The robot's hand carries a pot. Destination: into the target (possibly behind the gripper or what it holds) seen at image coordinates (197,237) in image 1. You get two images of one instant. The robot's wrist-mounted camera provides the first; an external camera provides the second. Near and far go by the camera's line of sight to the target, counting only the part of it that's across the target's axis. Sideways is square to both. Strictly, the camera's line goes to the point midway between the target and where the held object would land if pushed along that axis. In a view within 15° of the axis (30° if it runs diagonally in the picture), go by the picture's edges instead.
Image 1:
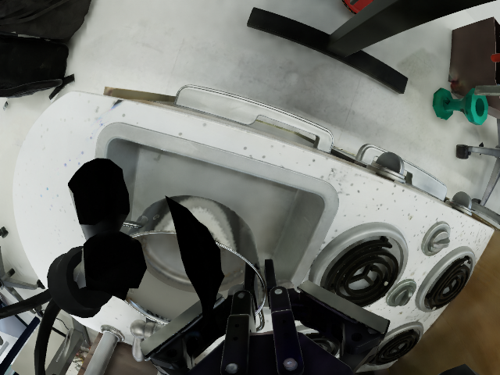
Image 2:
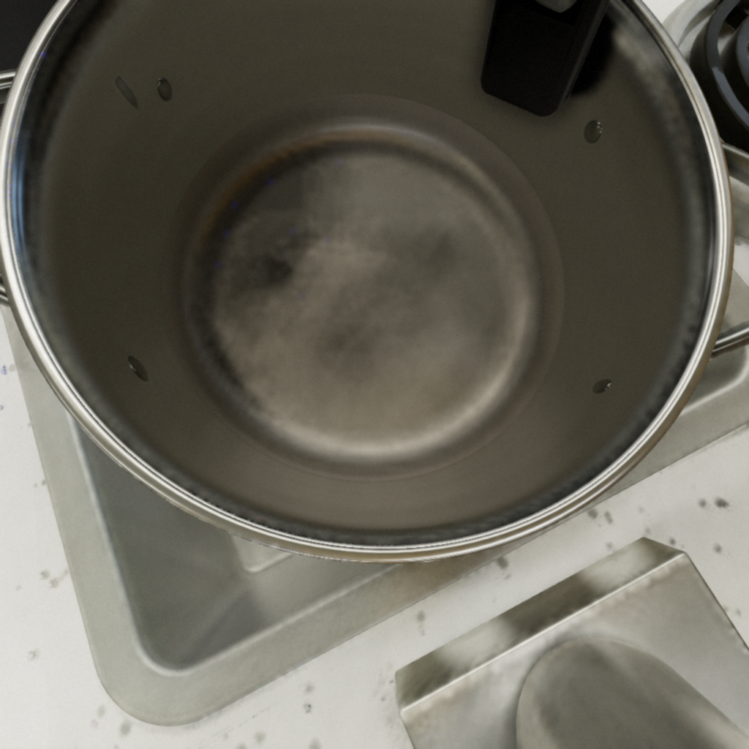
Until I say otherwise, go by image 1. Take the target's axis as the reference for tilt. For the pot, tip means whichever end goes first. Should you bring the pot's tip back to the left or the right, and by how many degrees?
The right, 4°
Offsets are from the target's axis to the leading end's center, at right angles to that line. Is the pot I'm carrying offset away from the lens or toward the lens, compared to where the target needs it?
It's offset toward the lens.
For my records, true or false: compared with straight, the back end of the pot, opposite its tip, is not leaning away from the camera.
False
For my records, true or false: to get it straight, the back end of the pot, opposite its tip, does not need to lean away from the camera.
True
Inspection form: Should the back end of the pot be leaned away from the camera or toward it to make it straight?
The back end should be leaned 8° toward the camera.
